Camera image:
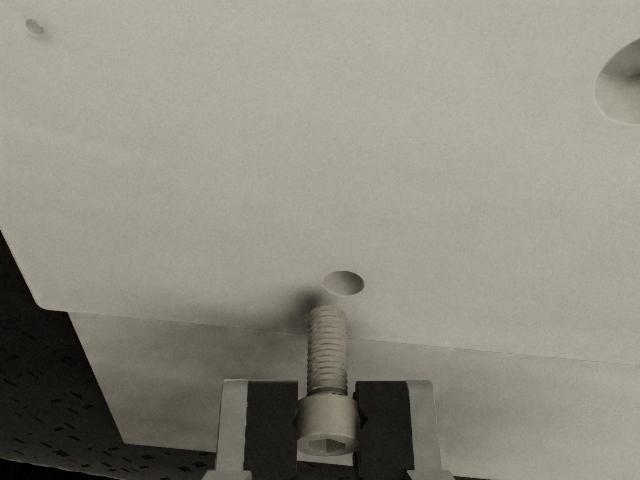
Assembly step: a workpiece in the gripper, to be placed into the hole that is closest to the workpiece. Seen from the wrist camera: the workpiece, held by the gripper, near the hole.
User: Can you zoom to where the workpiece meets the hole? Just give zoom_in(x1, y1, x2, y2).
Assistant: zoom_in(220, 230, 440, 450)
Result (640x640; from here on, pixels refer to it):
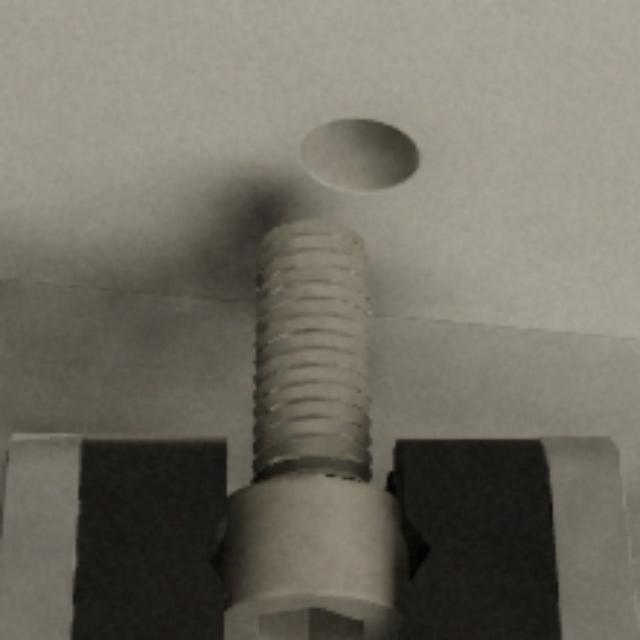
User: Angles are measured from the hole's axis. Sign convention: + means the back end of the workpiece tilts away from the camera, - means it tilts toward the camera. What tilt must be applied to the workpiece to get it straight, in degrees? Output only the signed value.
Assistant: -5
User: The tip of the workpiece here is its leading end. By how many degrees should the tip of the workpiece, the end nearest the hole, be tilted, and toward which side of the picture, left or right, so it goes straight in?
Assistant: 4° to the right
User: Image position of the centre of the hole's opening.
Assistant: (358, 157)
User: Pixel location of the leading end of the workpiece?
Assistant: (312, 247)
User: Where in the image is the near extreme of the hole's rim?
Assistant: (362, 120)
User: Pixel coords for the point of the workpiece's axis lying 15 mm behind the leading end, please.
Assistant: (312, 438)
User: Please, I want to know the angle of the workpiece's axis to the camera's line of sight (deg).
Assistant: 61
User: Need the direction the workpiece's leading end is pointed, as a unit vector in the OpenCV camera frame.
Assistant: [0.01, -0.81, 0.59]
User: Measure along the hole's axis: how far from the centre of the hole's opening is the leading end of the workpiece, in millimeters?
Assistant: 8.5 mm
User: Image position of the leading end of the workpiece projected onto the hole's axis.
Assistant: (352, 249)
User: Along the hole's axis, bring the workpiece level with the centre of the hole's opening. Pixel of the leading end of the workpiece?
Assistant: (320, 156)
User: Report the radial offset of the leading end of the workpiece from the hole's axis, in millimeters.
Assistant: 2.9
